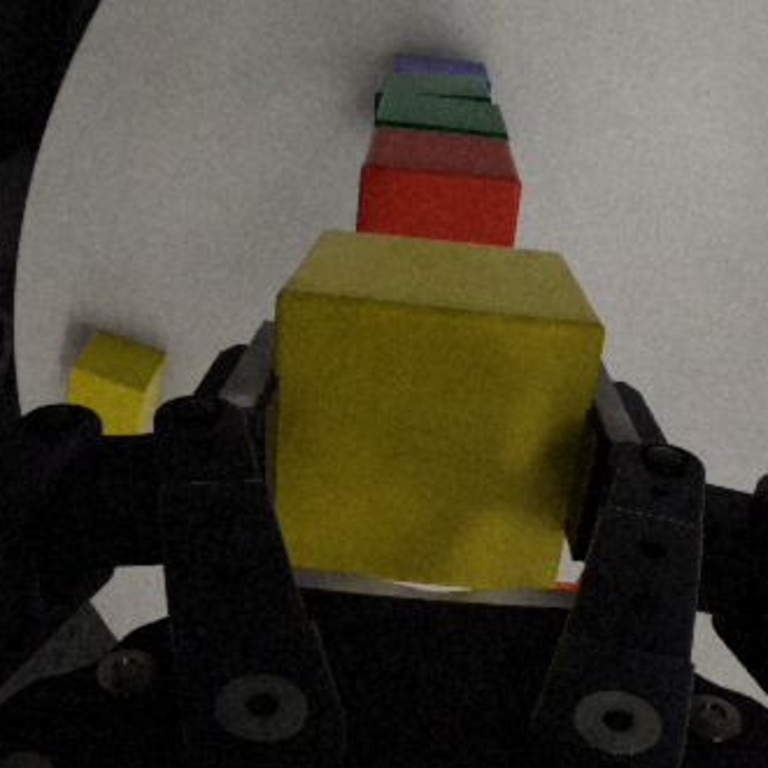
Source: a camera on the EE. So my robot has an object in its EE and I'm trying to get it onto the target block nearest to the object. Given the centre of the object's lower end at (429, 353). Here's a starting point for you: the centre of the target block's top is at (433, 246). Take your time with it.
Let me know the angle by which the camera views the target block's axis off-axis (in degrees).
23

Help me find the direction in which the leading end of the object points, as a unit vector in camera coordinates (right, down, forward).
[0.00, -0.28, 0.96]

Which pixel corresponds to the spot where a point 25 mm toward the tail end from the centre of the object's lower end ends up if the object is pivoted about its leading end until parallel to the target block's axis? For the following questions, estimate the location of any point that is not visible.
(428, 422)

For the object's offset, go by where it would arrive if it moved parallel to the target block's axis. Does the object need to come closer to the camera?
No.

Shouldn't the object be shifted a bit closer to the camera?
No

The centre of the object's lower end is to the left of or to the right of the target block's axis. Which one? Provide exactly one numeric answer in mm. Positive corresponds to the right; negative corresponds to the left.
-0.5

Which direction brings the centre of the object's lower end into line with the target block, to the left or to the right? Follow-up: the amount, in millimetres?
0.5 mm right

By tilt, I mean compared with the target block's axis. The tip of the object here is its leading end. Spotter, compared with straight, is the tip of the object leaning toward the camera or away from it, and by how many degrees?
Away from the camera, 10°

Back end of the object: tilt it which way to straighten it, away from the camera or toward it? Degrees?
Away from the camera, 10°

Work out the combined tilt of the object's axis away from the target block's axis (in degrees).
10
